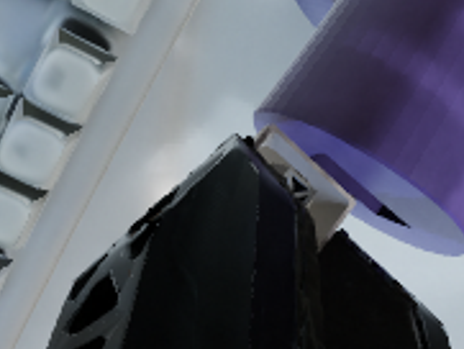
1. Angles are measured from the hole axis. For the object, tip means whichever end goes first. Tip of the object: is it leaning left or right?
Right.
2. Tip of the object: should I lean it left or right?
Left.
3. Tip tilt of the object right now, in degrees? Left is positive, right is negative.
-2°
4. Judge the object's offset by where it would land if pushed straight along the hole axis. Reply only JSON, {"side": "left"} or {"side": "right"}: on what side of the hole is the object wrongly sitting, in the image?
{"side": "left"}
